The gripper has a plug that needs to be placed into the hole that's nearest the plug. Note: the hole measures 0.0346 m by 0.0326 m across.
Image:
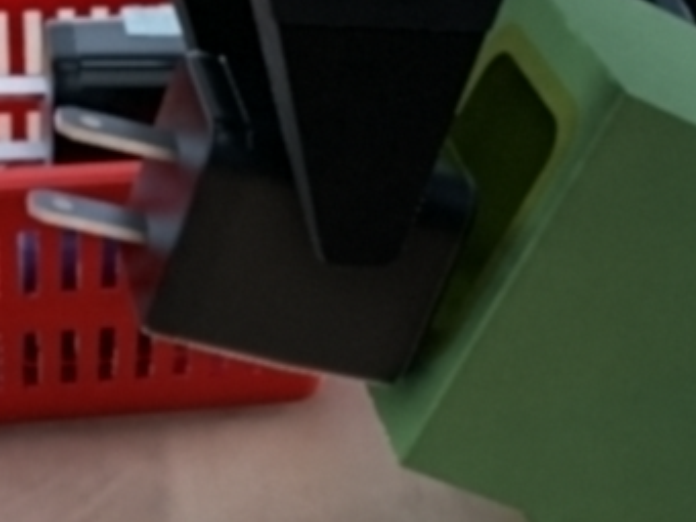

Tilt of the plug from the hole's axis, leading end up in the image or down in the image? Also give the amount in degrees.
Up, 9°

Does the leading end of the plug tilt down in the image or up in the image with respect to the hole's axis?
Up

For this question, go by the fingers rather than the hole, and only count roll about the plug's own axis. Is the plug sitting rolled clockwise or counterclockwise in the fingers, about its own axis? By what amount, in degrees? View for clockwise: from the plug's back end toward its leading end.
Clockwise, 16°

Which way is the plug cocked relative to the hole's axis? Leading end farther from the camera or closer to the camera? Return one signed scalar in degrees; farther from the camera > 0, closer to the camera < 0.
-2

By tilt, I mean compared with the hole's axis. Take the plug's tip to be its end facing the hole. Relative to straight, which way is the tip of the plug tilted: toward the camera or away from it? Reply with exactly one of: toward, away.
toward

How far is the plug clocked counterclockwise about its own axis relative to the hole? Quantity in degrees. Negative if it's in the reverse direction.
-1

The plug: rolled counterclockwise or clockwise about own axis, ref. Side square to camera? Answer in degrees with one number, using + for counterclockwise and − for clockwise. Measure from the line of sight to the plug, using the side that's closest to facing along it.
-24
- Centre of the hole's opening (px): (470, 187)
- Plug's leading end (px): (423, 249)
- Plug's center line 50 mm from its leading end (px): (84, 170)
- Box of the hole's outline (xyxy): [385, 39, 566, 343]
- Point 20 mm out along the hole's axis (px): (349, 135)
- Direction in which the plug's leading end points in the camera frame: [0.92, 0.22, 0.32]
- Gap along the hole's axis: 3 mm
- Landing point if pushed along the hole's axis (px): (438, 255)
